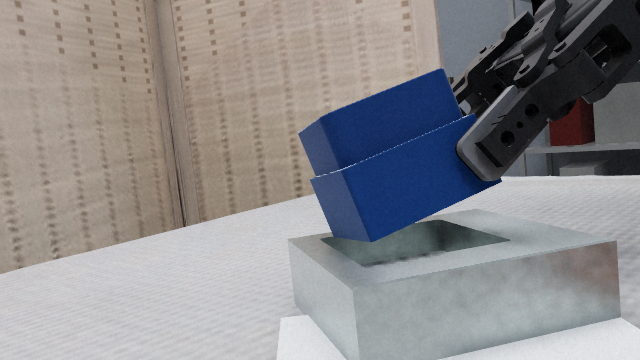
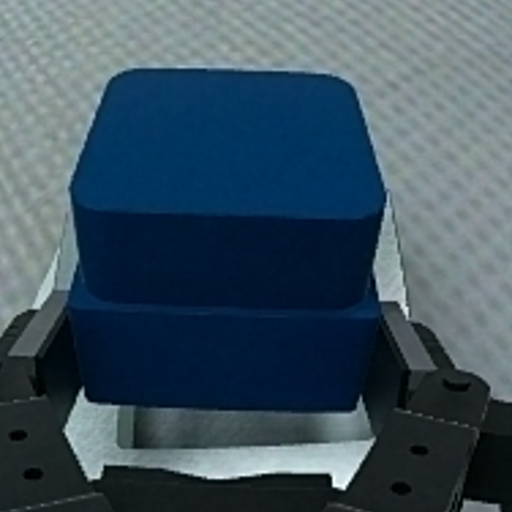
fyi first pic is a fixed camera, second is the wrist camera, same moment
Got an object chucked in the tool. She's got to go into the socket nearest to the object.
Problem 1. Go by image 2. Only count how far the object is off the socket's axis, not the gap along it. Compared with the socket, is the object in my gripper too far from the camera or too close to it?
It's too close to the camera.
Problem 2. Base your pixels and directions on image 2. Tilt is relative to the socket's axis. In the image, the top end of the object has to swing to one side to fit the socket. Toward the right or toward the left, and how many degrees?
Toward the left, 11°
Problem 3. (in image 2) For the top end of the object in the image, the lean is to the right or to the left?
right
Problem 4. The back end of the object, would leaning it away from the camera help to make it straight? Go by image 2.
No
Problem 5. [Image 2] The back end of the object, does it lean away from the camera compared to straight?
Yes
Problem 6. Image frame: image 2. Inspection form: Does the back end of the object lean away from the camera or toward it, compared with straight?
The back end leans 13° away from the camera.
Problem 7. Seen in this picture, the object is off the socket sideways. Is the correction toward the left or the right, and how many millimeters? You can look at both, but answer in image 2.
Toward the right, 4.0 mm
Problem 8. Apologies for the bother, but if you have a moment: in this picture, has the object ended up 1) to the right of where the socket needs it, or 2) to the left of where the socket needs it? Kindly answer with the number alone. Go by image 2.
2
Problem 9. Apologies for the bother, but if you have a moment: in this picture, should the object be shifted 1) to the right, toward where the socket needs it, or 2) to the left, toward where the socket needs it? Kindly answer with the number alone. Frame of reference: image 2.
1
